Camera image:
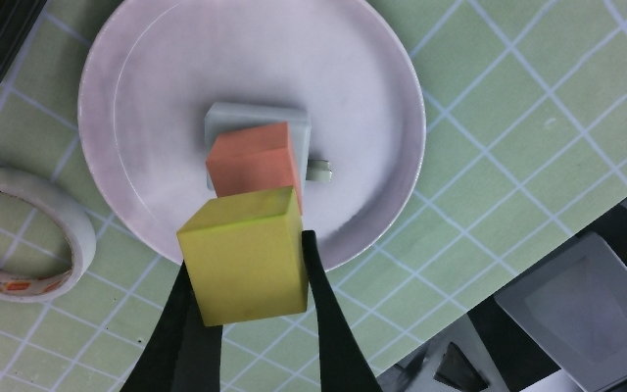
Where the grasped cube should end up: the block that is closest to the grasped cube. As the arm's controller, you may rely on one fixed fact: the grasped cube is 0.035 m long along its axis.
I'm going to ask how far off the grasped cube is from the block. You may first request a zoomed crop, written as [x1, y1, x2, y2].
[130, 110, 370, 350]
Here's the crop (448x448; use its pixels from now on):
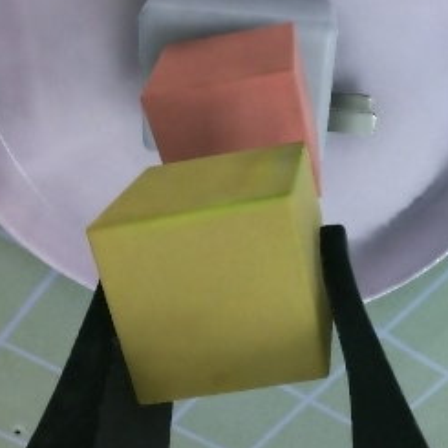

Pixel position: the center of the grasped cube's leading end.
(243, 228)

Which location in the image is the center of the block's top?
(234, 150)

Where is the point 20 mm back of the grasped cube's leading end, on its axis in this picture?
(227, 268)

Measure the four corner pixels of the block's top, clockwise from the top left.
(137, 96), (293, 67), (323, 199), (182, 224)

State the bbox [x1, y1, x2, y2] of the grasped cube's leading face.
[145, 137, 337, 312]

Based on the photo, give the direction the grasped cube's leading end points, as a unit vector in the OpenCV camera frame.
[0.02, -0.28, 0.96]

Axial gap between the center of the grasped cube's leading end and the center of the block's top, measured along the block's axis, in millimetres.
21.6 mm

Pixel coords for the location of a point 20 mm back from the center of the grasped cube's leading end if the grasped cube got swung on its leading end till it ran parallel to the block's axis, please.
(235, 288)

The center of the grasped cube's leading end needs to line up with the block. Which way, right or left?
left

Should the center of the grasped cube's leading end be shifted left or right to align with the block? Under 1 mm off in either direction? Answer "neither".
left

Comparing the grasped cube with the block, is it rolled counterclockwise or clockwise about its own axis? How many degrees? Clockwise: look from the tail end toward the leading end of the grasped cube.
0 degrees

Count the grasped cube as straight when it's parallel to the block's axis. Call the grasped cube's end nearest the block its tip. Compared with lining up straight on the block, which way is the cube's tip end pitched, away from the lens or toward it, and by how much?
Away from the lens, 12°

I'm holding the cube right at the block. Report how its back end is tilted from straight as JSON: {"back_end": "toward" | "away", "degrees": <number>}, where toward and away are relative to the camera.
{"back_end": "toward", "degrees": 12}

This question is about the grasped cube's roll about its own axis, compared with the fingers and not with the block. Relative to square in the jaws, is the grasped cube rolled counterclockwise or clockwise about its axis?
counterclockwise

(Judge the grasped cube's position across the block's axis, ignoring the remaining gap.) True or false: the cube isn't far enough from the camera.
False

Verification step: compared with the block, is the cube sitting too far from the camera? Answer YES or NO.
YES

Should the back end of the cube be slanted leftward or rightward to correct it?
It should be slanted rightward.

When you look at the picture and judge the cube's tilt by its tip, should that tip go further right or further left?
The tip should go further left.

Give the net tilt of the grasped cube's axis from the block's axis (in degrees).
13
